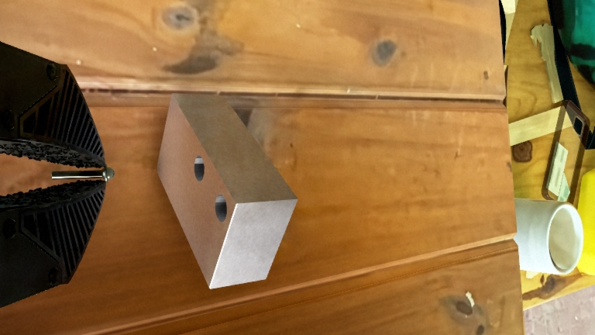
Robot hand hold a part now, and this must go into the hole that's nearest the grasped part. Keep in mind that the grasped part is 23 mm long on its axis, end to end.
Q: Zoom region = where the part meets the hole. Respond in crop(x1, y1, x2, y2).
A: crop(0, 70, 240, 310)
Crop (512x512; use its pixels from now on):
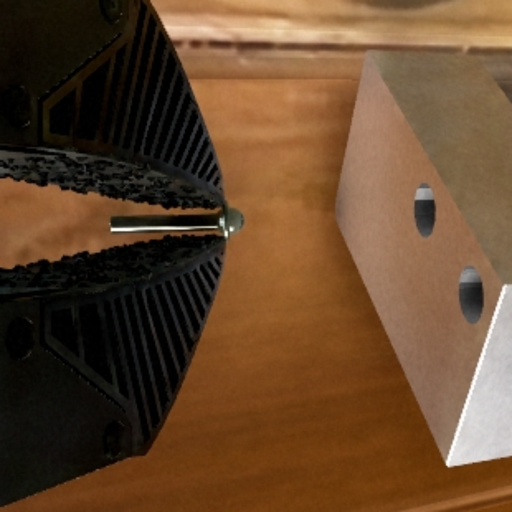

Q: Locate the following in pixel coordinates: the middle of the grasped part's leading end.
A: [244, 220]

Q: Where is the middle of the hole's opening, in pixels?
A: [424, 210]

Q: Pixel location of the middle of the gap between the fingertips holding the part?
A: [188, 221]

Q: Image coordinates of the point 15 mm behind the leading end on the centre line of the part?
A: [157, 223]

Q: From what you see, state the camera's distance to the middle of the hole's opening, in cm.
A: 21.5 cm

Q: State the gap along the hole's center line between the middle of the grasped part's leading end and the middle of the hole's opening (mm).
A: 33.1

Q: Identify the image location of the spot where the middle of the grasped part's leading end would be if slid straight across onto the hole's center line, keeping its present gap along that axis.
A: [254, 215]

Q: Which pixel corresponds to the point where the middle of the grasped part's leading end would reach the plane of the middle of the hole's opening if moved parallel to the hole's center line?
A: [410, 214]

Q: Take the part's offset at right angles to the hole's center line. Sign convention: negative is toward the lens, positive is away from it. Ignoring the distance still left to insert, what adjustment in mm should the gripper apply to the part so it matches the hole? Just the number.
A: -7.4

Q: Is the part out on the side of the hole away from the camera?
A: Yes

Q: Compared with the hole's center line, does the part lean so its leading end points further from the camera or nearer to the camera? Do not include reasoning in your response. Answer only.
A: Nearer

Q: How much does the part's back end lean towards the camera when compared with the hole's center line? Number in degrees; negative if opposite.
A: -12
